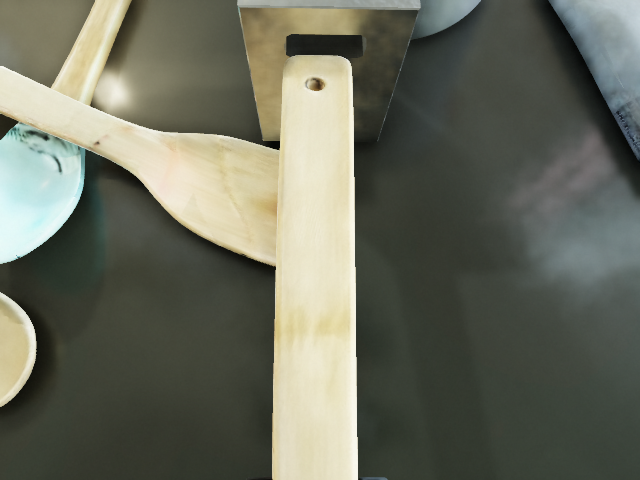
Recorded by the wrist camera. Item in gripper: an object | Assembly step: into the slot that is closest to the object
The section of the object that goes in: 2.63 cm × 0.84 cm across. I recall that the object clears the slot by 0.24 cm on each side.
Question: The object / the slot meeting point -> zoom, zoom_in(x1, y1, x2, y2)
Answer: zoom_in(160, 10, 490, 340)
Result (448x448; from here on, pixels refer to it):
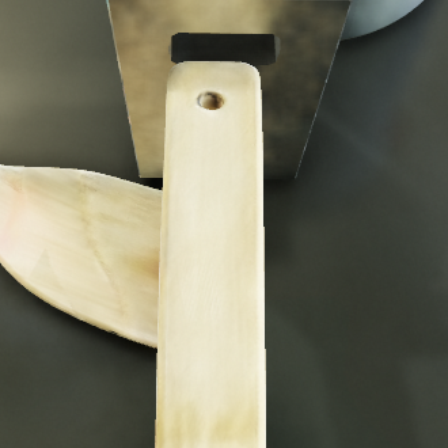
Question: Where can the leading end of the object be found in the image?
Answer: (213, 68)
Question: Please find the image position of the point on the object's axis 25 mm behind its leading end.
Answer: (213, 135)
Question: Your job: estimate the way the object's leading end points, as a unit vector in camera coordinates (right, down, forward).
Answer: [0.00, -0.89, 0.45]
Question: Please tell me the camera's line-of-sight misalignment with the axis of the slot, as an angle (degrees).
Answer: 51
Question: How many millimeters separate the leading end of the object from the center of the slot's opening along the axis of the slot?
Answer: 2.2 mm
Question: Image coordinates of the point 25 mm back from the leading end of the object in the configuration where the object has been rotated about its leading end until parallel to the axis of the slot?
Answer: (214, 146)
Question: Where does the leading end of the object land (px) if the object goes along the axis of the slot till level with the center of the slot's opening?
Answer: (213, 62)
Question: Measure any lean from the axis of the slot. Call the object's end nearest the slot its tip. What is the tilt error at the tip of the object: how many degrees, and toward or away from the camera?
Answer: 11° away from the camera
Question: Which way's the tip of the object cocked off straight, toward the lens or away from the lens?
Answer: Away
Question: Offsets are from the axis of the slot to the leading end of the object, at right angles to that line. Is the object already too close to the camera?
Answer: No
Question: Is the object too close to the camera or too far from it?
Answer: Too far
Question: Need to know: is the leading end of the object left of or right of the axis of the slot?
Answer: Left
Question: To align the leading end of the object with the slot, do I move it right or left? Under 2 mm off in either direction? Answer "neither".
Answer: Right
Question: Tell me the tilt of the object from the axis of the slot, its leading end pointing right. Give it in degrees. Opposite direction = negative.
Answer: 0
